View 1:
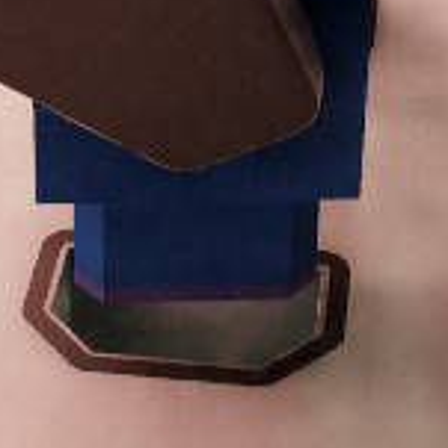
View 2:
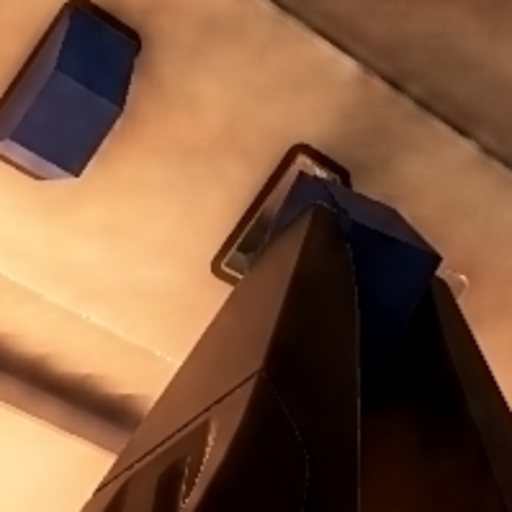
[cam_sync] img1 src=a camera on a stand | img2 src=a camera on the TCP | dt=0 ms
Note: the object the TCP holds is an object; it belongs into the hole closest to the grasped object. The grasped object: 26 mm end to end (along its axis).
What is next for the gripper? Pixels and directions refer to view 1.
It's lined up and straight, so slide it straight in.
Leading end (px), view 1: (195, 261)
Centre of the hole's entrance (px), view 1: (186, 305)
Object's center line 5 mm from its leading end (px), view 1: (196, 204)
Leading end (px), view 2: (297, 233)
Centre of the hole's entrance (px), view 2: (290, 228)
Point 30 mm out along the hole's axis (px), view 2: (358, 324)
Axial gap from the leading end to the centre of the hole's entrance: 3.7 mm
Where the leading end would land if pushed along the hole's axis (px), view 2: (290, 224)
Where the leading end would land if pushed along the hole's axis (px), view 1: (194, 301)
